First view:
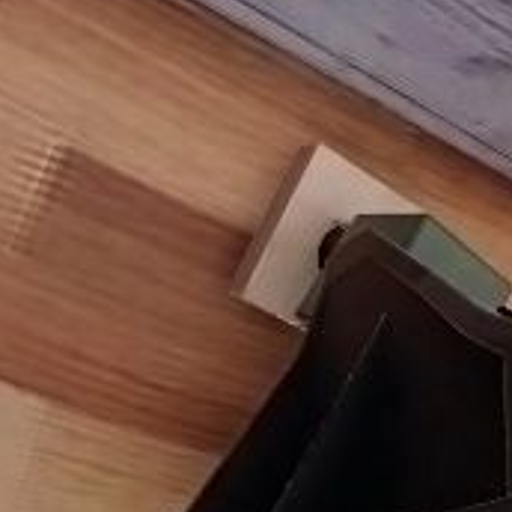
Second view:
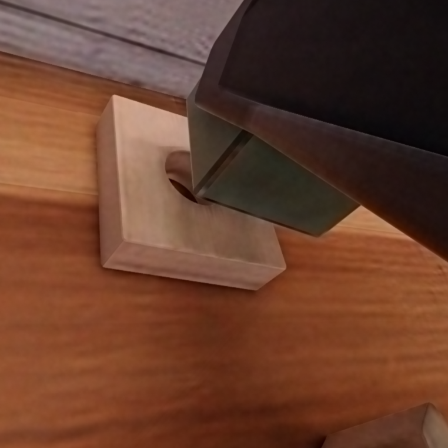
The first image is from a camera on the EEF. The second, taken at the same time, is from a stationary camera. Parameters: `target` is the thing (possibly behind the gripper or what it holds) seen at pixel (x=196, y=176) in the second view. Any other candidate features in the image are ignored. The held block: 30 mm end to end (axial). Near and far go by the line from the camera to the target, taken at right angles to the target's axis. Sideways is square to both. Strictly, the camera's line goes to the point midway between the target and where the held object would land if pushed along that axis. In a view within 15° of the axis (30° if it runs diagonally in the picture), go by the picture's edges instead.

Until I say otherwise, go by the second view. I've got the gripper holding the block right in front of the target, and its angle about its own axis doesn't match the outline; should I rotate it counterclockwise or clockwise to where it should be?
Rotate it 8° counterclockwise.

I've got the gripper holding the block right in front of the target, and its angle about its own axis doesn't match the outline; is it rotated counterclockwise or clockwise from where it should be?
It's rotated 8° clockwise from where it should be.

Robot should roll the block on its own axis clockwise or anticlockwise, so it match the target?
anticlockwise

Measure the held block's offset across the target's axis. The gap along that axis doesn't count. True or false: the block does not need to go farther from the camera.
False

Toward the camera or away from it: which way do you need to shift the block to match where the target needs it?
Away

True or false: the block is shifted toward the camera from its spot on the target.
True

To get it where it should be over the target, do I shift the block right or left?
left
